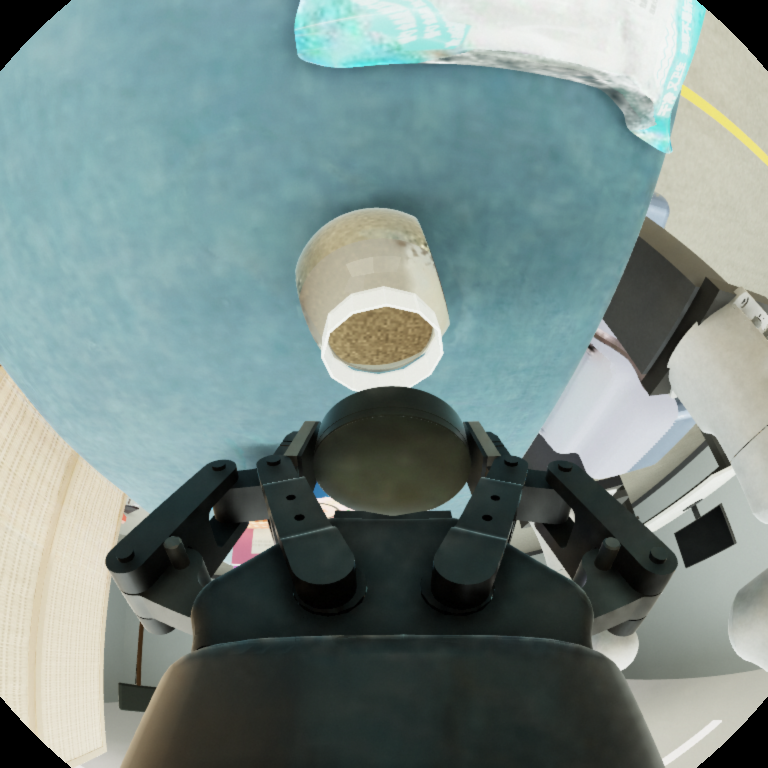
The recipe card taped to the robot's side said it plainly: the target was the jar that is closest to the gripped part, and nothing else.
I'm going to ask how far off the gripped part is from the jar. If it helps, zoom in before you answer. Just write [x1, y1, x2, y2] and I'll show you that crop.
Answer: [230, 220, 540, 530]
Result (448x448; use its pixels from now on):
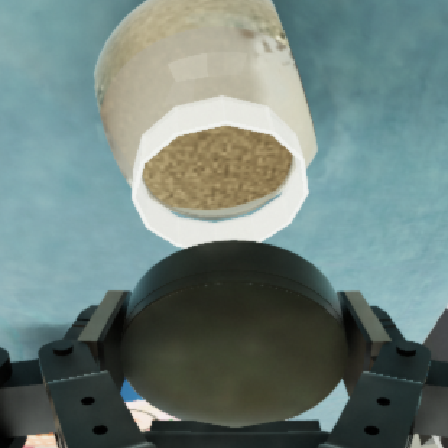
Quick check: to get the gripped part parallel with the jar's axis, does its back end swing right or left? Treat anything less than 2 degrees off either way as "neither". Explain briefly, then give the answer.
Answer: Leading end at (234, 325)
10 mm back along its center line: (233, 350)
If it were straight, that would be at (237, 354)
The difference has a component of 2.9 px left
At about 3.43 px/mm, that's 2.9 / 3.43 = 0.8 mm
Its back end leans asin(0.8 / 10) = 5° that way, so its leading end points right
Answer: right
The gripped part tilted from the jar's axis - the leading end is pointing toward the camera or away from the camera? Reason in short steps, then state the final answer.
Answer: Leading end at (234, 325)
10 mm back along its center line: (233, 350)
If it were straight, that would be at (237, 354)
The difference has a component of 3.6 px toward the camera
At about 1.58 px/mm, that's 3.6 / 1.58 = 2.3 mm
Its back end leans asin(2.3 / 10) = 13° that way, so its leading end points away from the camera
Answer: away
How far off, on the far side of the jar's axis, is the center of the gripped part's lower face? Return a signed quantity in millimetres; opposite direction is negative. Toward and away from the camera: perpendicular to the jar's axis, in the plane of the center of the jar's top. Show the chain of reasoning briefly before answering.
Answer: Leading end at (234, 325), jar at (221, 194)
Gap along the axis ≈ 38.7 mm
Pushed straight on, it lands at (222, 231)
Its miss has a component of 36.6 px away from the camera
Scale that way ≈ 2.04 px/mm
Offset = 36.6 / 2.04 = 17.9 mm
Answer: 17.9
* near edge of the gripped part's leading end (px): (225, 239)
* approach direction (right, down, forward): [-0.09, -0.75, 0.66]
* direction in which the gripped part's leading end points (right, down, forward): [0.02, -0.58, 0.81]
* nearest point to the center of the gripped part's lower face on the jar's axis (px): (233, 291)
